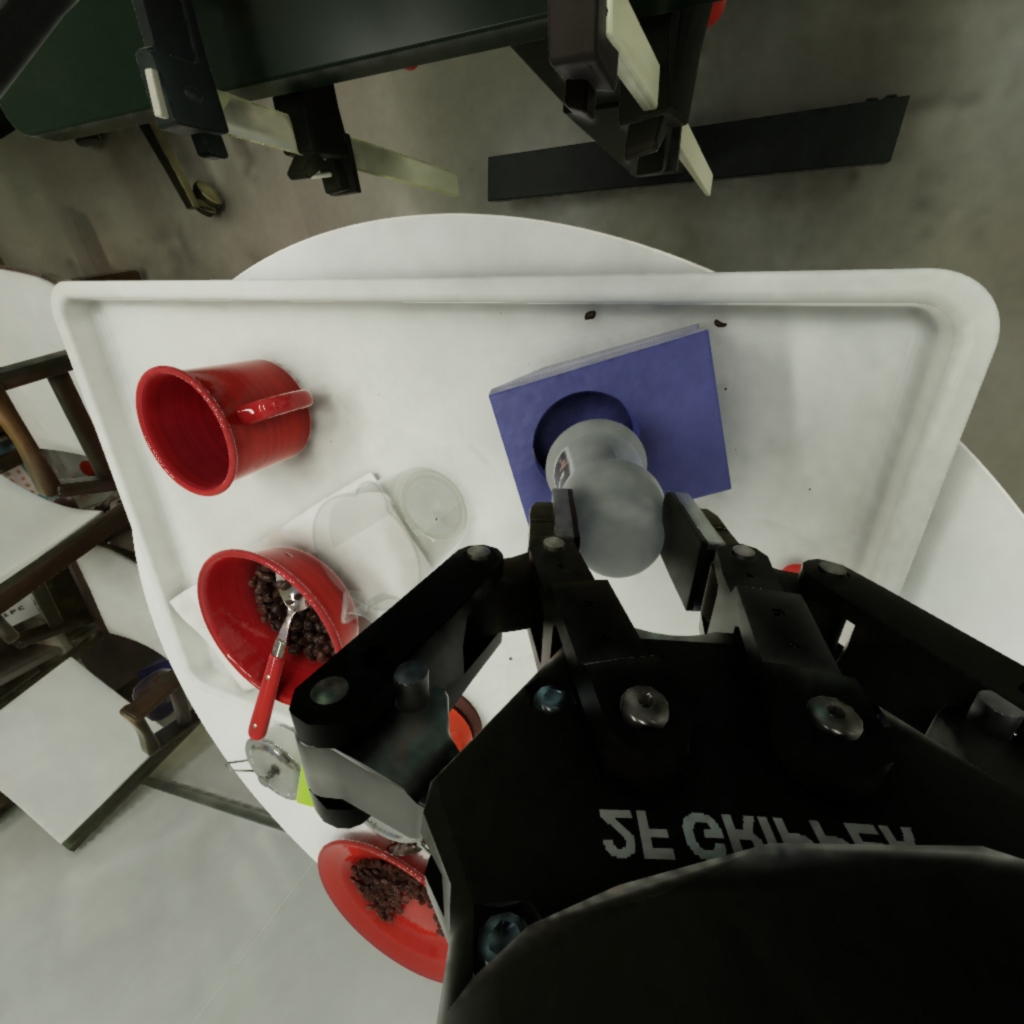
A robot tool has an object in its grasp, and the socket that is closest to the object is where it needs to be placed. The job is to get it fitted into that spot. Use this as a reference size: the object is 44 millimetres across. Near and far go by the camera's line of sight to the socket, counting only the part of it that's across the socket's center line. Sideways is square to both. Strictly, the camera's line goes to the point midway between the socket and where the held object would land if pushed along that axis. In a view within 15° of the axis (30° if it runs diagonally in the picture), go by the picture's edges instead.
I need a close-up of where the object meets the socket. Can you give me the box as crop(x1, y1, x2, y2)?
crop(430, 310, 700, 580)
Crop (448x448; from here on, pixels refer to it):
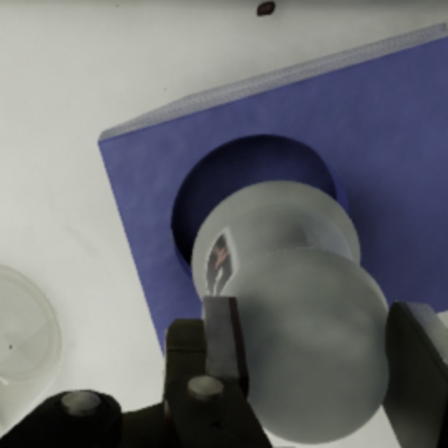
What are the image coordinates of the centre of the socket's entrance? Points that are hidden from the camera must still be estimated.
(259, 225)
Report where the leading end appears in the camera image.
(274, 260)
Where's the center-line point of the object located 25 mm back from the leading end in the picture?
(286, 296)
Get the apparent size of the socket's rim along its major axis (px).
181
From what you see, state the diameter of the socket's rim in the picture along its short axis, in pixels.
171
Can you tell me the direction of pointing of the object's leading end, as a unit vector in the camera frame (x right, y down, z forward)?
[0.04, -0.43, 0.90]
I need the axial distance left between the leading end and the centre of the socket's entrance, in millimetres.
11.1
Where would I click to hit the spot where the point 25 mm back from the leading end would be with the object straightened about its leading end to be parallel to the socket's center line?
(289, 289)
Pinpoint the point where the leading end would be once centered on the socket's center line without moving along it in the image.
(264, 235)
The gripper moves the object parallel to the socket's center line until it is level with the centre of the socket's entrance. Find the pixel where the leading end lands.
(268, 249)
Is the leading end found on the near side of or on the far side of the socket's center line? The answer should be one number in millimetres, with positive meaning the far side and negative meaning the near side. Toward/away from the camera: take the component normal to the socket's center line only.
7.5
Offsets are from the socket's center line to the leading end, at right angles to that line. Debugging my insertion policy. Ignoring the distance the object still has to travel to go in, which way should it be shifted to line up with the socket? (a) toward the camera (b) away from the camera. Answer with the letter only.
a
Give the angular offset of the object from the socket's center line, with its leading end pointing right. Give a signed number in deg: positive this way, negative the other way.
3
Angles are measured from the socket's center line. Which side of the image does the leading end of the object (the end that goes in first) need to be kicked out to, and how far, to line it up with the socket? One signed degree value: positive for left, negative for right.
3°
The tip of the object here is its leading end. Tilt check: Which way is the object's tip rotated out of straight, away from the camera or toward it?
The tip is rotated 3° toward the camera.
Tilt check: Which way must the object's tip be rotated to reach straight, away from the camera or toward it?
The tip must be rotated 3° away from the camera.
